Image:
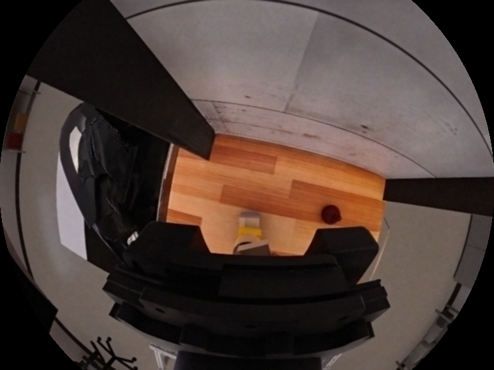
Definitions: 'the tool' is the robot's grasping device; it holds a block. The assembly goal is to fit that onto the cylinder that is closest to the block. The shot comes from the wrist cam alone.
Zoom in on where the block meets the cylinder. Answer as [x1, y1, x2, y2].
[190, 200, 290, 300]
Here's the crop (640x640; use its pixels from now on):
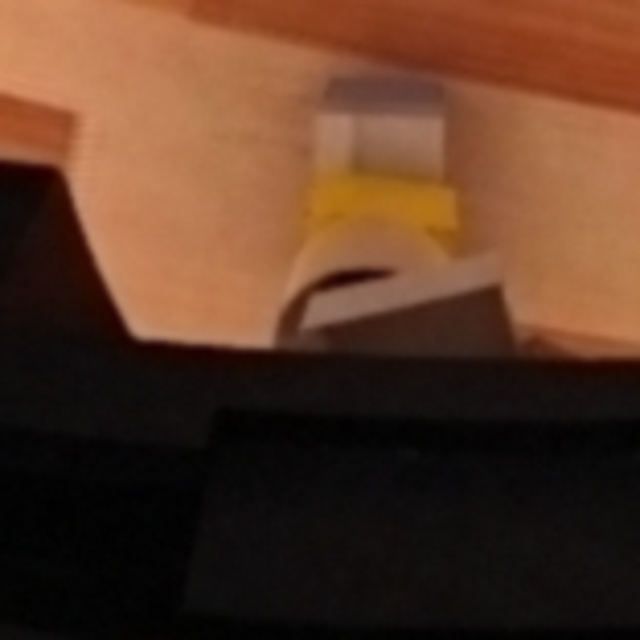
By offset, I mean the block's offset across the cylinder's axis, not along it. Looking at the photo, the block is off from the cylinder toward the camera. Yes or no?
Yes
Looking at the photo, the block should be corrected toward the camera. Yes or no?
No
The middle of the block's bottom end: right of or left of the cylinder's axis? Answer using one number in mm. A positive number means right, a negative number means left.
9.4
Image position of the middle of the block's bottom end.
[425, 354]
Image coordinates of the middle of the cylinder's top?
[366, 353]
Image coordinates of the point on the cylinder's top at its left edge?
[270, 347]
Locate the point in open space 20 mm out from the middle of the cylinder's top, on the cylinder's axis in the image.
[359, 409]
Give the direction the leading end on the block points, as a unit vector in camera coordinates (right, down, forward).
[0.06, -0.01, 1.00]
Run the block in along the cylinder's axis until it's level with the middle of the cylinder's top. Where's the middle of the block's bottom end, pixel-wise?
[425, 346]
